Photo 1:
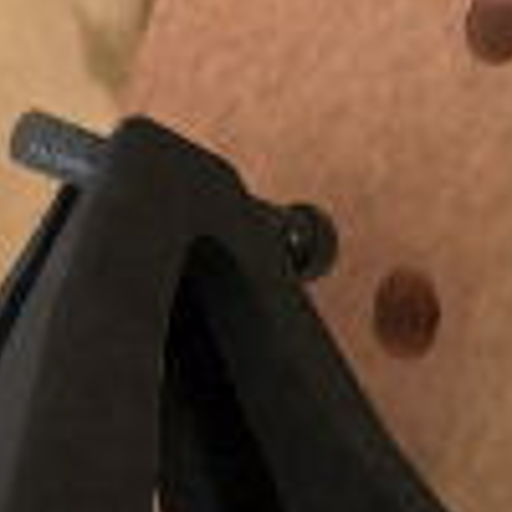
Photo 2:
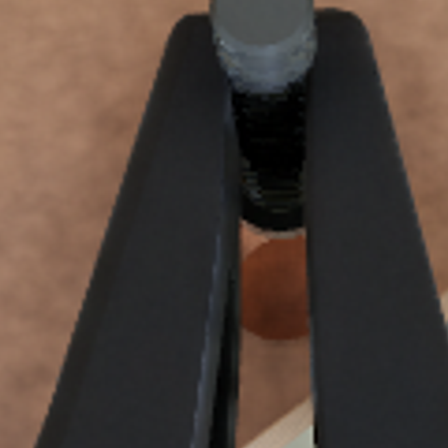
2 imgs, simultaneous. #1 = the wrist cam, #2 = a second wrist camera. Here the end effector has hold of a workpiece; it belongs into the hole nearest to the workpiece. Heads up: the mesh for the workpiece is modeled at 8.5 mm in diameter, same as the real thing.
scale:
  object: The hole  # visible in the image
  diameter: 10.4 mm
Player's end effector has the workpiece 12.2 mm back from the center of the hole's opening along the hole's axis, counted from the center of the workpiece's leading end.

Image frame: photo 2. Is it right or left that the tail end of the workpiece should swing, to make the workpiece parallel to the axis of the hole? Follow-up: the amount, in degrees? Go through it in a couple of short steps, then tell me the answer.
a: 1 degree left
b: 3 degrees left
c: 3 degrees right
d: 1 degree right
Leading end at (281, 188)
30 mm back along its center line: (268, 65)
If it were straight, that would be at (245, 115)
The difference has a component of 22.7 px right
At about 16.54 px/mm, that's 22.7 / 16.54 = 1.4 mm
Its tail end leans asin(1.4 / 30) = 3° that way, so its leading end points left
Answer: b

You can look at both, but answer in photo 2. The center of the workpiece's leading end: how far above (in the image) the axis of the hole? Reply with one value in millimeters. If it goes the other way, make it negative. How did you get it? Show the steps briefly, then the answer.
Leading end at (281, 188), hole at (281, 276)
Gap along the axis ≈ 12.2 mm
Pushed straight in, it lands at (291, 210)
Its miss has a component of 65.8 px up in the image
Scale that way ≈ 12.21 px/mm
Offset = 65.8 / 12.21 = 5.4 mm
Answer: 5.4

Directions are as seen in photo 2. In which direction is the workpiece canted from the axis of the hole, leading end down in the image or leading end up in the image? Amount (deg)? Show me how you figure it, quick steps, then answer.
Leading end at (281, 188)
30 mm back along its center line: (268, 65)
If it were straight, that would be at (245, 115)
The difference has a component of 50.5 px up in the image
At about 16.27 px/mm, that's 50.5 / 16.27 = 3.1 mm
Its tail end leans asin(3.1 / 30) = 6° that way, so its leading end points down in the image
Answer: 6 degrees down
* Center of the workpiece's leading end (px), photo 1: (319, 250)
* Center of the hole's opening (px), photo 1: (405, 313)
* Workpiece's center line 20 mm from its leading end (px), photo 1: (184, 197)
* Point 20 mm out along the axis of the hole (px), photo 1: (276, 287)
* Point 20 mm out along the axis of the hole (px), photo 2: (261, 247)
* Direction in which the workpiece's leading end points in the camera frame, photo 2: [0.09, 0.28, 0.96]
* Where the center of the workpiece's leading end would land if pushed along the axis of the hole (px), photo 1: (394, 267)

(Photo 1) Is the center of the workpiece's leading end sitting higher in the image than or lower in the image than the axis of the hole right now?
Higher

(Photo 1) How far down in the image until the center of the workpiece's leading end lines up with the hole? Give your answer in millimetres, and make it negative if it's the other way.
4.8
